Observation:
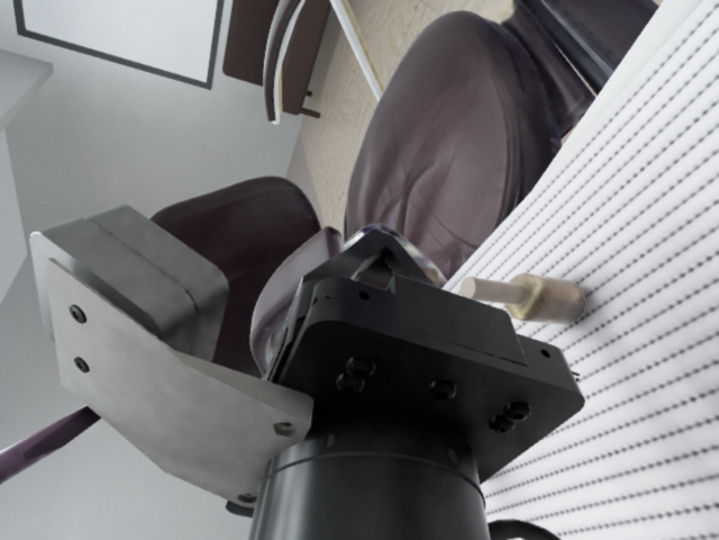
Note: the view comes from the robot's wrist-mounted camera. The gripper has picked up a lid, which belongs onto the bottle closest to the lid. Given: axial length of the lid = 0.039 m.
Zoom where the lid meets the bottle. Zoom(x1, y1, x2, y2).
zoom(320, 160, 510, 350)
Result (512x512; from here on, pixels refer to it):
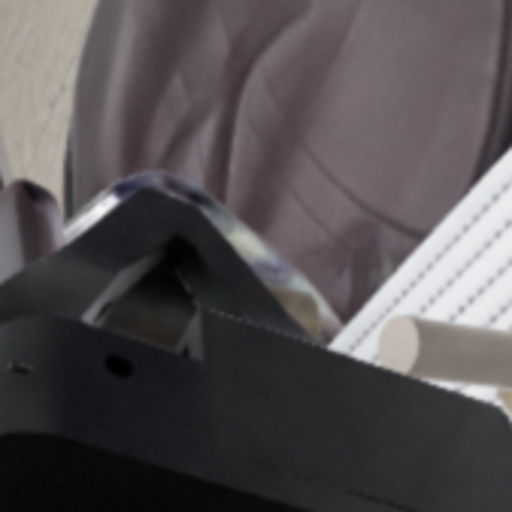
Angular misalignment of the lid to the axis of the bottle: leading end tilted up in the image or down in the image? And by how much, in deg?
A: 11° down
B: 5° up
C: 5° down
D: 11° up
C
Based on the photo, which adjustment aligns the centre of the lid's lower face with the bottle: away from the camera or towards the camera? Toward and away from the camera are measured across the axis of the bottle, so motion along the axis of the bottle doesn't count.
Away
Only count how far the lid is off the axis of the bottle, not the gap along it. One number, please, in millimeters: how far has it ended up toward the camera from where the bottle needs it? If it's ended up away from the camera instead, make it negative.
+5 mm
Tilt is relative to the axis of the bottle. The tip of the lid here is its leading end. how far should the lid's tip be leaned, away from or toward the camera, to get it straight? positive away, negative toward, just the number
+5°
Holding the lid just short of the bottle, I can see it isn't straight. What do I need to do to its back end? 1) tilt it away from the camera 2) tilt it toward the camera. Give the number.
2
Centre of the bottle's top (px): (397, 345)
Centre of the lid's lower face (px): (298, 335)
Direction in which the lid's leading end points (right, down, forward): [0.92, 0.20, 0.32]
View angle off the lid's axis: 61°
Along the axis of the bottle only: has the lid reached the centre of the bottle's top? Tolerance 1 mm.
No
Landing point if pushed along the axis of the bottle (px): (414, 349)
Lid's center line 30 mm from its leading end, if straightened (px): (147, 316)
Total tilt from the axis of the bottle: 7°
